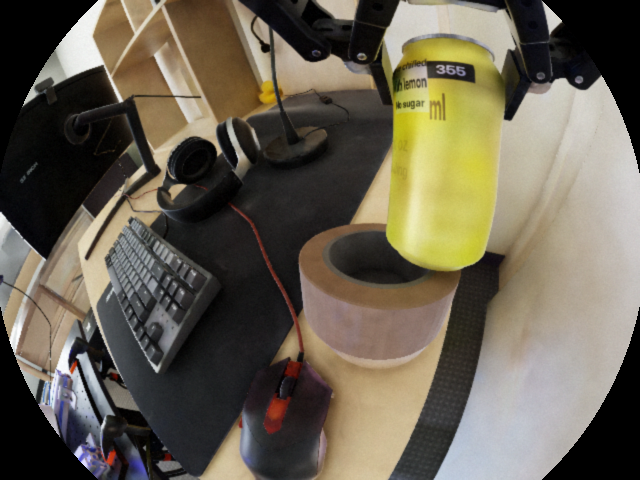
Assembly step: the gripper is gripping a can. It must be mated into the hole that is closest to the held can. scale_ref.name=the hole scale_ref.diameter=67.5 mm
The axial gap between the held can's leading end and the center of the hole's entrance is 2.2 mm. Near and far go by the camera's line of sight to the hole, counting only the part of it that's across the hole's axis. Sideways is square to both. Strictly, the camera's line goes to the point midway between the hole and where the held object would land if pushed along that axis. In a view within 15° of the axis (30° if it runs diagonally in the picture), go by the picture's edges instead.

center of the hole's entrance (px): (381, 252)
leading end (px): (433, 250)
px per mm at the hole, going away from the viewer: 0.8
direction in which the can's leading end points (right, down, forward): [0.02, 0.90, 0.43]
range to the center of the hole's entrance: 14.4 cm
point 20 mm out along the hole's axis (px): (383, 222)
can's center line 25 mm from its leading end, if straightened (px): (439, 213)
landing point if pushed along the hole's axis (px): (432, 253)

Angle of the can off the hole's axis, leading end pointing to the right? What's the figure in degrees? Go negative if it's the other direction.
-1

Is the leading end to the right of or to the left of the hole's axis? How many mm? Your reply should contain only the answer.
33.3 mm right

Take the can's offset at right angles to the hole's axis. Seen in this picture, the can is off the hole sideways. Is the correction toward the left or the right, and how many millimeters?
Toward the left, 33.3 mm
